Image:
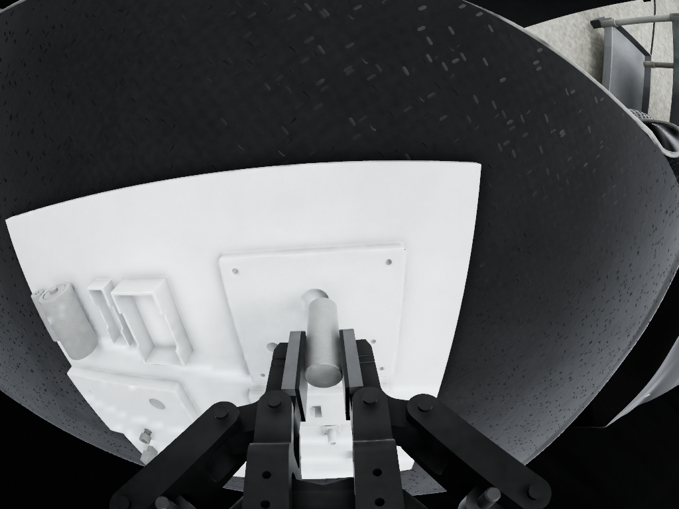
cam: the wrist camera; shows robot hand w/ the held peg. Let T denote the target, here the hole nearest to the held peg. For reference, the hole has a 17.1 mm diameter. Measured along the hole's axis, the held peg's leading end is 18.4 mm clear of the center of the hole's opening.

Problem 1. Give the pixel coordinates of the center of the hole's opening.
(314, 300)
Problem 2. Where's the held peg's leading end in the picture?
(322, 309)
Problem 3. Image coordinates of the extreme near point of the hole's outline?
(314, 288)
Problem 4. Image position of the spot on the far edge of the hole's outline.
(314, 312)
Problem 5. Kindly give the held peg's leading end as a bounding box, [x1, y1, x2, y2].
[308, 297, 337, 320]
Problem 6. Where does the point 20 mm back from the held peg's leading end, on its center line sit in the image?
(322, 332)
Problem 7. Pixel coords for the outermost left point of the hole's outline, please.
(300, 300)
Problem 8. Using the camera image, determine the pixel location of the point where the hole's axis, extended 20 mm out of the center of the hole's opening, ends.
(314, 320)
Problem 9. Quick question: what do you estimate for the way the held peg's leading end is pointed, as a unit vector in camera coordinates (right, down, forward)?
[-0.05, -0.41, 0.91]
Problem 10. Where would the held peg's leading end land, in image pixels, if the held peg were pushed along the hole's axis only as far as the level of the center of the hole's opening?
(322, 291)
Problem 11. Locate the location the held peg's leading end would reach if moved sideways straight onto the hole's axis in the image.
(314, 319)
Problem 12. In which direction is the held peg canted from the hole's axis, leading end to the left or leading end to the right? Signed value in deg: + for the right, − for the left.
0.7
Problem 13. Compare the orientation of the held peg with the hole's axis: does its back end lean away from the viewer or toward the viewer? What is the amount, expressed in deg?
0.8 degrees toward
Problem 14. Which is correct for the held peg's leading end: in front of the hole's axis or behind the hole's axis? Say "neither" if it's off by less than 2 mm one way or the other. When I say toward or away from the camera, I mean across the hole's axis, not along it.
In front
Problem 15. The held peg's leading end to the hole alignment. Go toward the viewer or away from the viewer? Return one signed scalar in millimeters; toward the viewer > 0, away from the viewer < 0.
-7
